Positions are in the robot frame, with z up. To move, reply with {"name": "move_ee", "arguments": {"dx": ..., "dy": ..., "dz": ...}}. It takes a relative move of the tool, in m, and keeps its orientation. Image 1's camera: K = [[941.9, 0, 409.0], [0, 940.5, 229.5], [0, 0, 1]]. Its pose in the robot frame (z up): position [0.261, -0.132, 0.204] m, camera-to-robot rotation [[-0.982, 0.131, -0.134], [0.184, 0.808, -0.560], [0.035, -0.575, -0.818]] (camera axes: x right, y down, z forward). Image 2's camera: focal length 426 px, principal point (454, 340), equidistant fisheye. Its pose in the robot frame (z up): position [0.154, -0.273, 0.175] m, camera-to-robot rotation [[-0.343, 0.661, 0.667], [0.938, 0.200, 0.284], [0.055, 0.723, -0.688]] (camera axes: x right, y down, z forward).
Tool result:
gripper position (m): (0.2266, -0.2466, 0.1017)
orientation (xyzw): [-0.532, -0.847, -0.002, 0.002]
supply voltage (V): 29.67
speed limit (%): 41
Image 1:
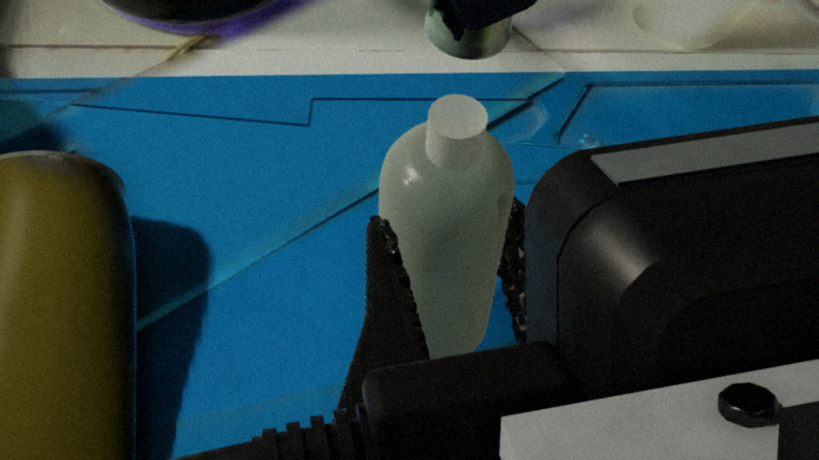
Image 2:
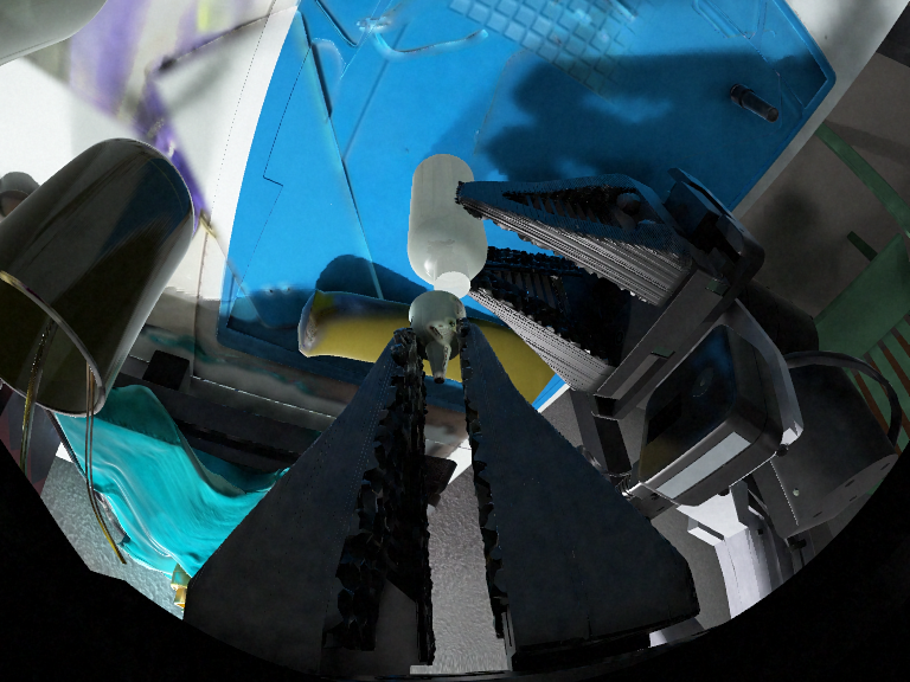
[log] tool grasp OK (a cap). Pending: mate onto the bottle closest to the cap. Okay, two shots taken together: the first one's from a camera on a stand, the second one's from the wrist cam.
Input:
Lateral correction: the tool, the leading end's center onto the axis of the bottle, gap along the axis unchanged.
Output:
{"name": "move_ee", "arguments": {"dx": 0.0017, "dy": 0.0056, "dz": 0.0000}}
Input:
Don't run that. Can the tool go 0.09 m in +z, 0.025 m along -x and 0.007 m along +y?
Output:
{"name": "move_ee", "arguments": {"dx": -0.0250, "dy": 0.0070, "dz": 0.0900}}
